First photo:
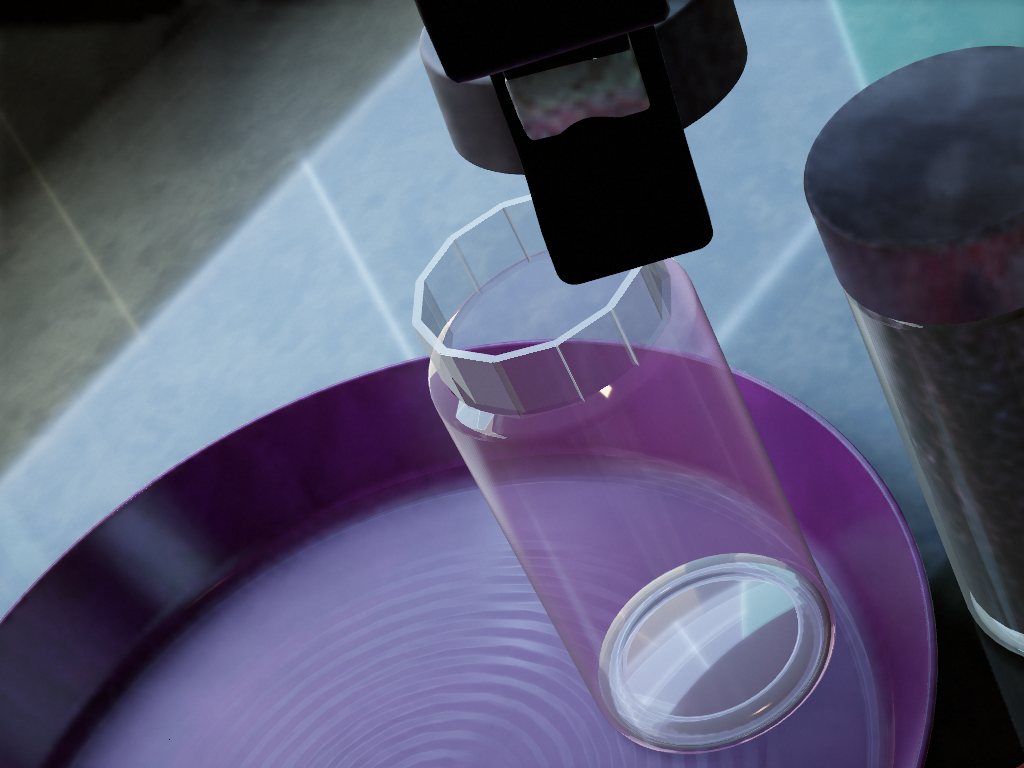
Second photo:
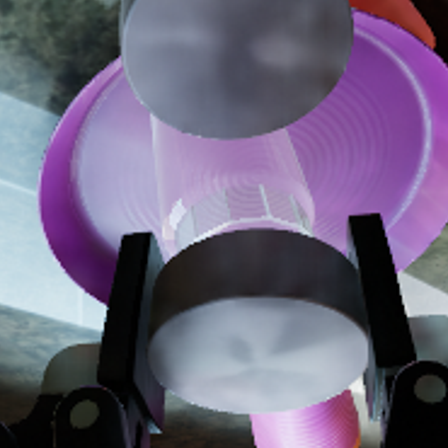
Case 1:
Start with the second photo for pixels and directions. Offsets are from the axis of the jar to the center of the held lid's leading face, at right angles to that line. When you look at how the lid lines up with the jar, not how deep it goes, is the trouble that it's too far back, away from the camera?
No
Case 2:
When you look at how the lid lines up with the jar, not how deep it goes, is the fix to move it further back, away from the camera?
Yes
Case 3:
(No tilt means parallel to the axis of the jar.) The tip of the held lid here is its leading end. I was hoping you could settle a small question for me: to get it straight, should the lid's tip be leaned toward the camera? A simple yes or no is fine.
Yes
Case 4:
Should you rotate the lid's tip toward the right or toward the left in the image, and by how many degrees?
Toward the left, 8°
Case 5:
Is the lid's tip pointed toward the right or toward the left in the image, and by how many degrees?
Toward the right, 8°
